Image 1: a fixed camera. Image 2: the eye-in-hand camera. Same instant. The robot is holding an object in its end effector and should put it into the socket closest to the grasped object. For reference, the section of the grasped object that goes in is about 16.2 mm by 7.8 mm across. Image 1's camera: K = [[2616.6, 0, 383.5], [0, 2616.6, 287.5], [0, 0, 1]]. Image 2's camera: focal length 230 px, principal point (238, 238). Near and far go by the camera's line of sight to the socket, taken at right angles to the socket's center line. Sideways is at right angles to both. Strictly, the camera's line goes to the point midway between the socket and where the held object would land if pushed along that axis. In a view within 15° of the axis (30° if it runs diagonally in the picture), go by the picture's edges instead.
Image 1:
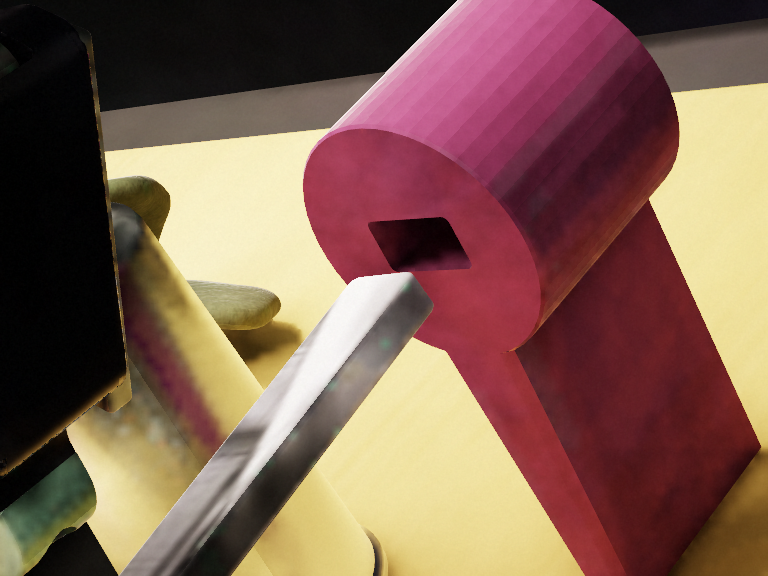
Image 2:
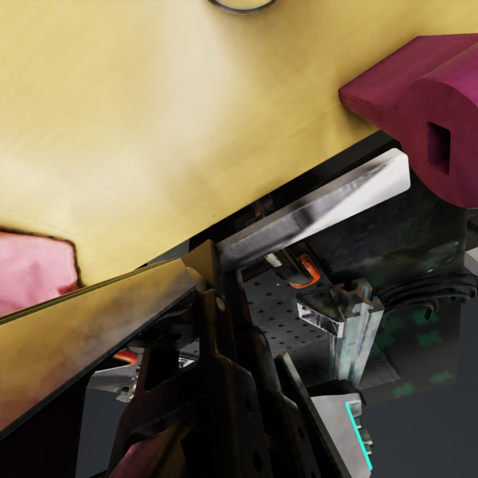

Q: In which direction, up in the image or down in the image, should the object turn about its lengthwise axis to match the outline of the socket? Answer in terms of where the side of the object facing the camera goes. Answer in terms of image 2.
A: down
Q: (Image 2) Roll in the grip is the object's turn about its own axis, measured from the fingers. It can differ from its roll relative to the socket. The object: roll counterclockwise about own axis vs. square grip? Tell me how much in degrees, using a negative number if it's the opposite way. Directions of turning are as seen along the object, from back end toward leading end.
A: -2
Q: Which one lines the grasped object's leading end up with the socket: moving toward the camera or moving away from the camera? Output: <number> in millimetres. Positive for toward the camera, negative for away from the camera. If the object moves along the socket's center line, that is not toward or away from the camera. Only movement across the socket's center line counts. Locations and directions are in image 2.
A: 2
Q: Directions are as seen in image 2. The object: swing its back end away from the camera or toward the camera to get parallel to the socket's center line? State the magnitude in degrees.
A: toward, 3°
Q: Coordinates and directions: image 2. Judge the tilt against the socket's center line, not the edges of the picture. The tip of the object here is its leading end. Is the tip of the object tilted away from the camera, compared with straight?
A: No
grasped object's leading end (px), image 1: (396, 288)
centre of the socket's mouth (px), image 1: (419, 245)
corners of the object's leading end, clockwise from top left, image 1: (352, 276), (415, 265), (440, 300), (378, 310)
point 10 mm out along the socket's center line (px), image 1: (386, 281)
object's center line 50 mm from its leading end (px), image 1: (233, 497)
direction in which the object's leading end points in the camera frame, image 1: [0.51, -0.65, 0.56]
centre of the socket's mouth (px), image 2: (438, 149)
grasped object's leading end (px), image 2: (405, 166)
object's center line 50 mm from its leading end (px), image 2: (286, 226)
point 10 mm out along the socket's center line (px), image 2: (408, 164)
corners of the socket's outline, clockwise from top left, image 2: (426, 120), (450, 130), (449, 176), (427, 163)
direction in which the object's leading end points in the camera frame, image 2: [0.83, -0.43, -0.35]
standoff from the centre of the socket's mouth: 10 mm
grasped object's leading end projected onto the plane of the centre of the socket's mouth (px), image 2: (434, 150)
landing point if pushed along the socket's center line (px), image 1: (429, 251)
